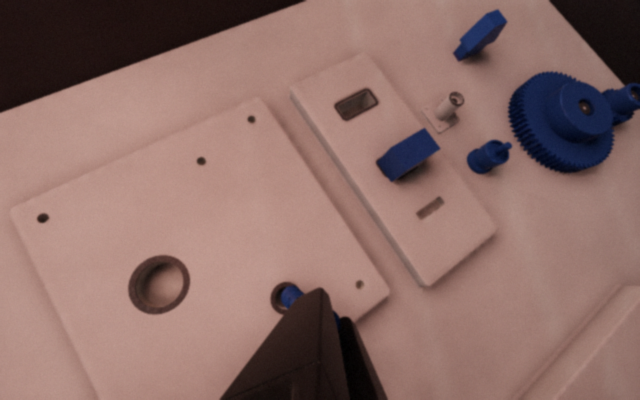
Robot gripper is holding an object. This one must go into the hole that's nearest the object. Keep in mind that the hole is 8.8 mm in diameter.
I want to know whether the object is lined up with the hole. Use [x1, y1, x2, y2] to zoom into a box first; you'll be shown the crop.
[250, 250, 350, 350]
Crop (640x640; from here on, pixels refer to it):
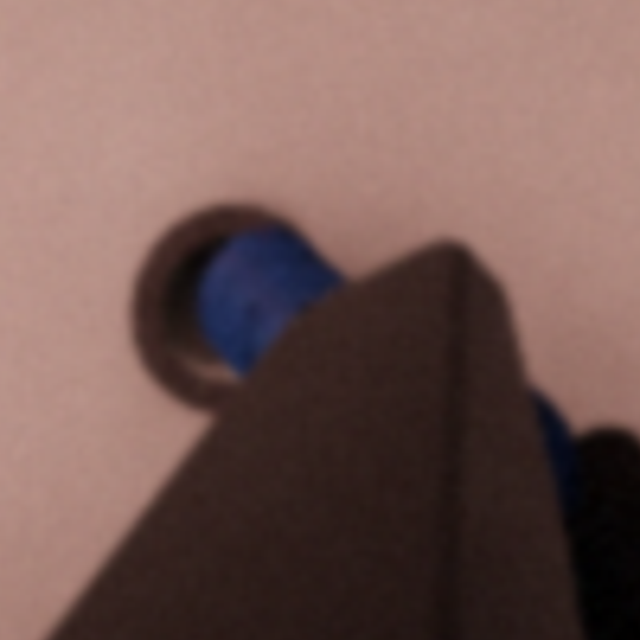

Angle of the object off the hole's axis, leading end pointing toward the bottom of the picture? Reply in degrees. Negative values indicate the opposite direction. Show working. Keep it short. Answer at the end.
Leading end at (256, 289)
10 mm back along its center line: (321, 358)
If it were straight, that would be at (268, 298)
The difference has a component of 62.1 px toward the bottom of the picture
At about 18.66 px/mm, that's 62.1 / 18.66 = 3.3 mm
Its back end leans asin(3.3 / 10) = 19° that way, so its leading end points toward the top of the picture
Answer: -19

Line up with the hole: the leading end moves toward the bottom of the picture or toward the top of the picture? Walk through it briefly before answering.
Leading end at (256, 289), hole at (231, 307)
Gap along the axis ≈ 4.6 mm
Pushed straight in, it lands at (252, 285)
Its miss has a component of 22.0 px toward the top of the picture
Scale that way ≈ 16.49 px/mm
Offset = 22.0 / 16.49 = 1.3 mm
Answer: down
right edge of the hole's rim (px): (301, 307)
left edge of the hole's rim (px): (161, 308)
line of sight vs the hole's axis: 5°
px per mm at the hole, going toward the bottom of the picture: 16.6
